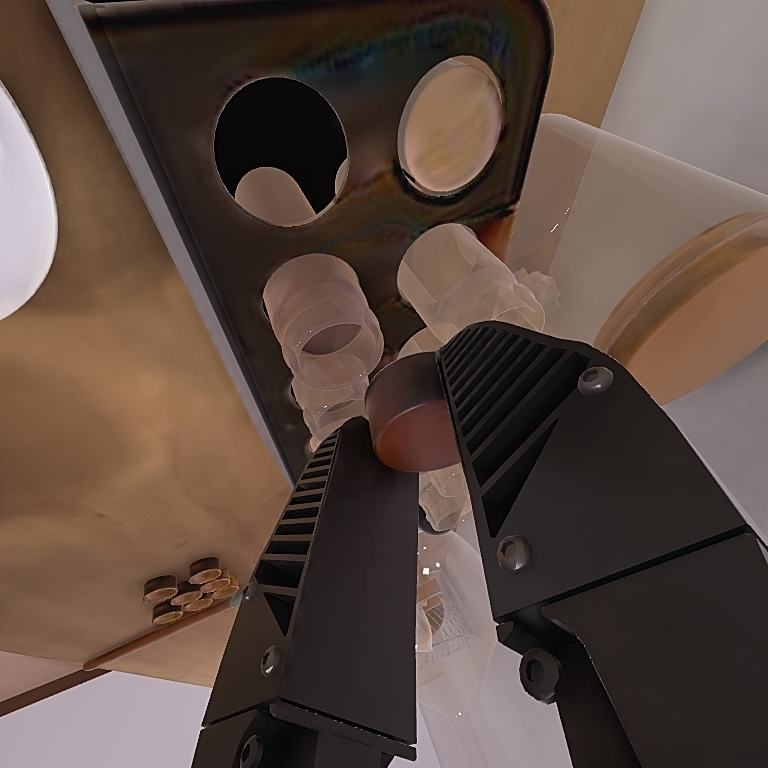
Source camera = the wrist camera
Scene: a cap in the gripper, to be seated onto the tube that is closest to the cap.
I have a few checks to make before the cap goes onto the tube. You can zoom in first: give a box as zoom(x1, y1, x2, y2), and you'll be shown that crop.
zoom(250, 210, 590, 550)
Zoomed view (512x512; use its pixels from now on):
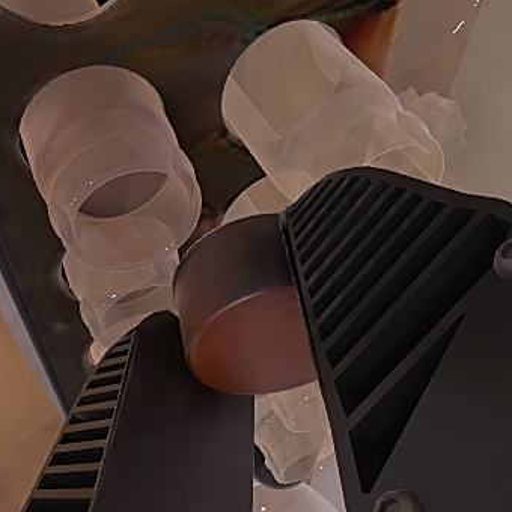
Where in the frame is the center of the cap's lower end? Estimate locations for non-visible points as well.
[259, 277]
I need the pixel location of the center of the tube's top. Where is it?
[135, 222]
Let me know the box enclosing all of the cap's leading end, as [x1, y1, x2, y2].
[171, 210, 346, 330]
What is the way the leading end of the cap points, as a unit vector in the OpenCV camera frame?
[-0.15, -0.72, 0.68]
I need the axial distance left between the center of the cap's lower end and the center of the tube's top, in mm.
15.4 mm
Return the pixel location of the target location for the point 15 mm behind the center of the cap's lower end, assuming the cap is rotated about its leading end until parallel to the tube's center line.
[299, 344]
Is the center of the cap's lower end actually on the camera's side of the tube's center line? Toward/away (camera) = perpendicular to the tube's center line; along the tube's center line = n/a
No
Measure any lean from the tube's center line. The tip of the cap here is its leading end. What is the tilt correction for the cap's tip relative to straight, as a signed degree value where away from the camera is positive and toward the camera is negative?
-6°
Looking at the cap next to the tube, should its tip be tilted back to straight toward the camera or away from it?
Its tip should be tilted back toward the camera.
